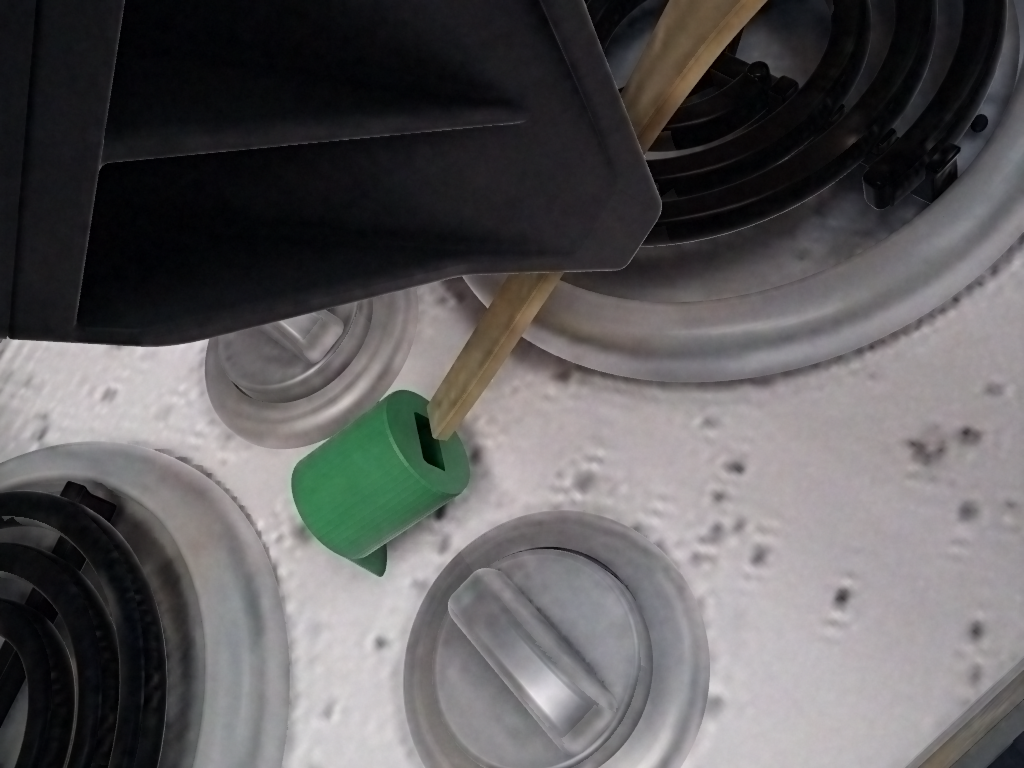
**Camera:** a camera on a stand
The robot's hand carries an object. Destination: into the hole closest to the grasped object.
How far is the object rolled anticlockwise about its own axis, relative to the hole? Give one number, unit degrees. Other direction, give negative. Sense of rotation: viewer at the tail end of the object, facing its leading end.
-1
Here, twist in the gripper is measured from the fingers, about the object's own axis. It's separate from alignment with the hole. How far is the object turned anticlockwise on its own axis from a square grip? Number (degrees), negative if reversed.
-6
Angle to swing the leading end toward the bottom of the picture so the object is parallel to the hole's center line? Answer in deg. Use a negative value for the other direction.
-15
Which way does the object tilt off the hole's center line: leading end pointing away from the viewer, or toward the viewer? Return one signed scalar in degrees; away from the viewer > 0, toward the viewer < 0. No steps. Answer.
17
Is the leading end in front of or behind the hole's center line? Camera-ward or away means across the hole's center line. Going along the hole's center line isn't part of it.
in front
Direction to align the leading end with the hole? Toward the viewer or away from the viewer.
away
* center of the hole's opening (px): [429, 440]
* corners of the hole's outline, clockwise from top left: [413, 410], [434, 421], [445, 471], [423, 461]
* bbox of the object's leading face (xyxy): [426, 404, 447, 441]
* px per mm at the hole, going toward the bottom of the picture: 5.6
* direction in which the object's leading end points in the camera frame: [-0.45, 0.64, 0.62]
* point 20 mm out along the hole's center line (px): [515, 381]
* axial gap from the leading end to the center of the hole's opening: 4.1 mm
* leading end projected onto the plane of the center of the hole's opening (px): [419, 434]
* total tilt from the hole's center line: 23°
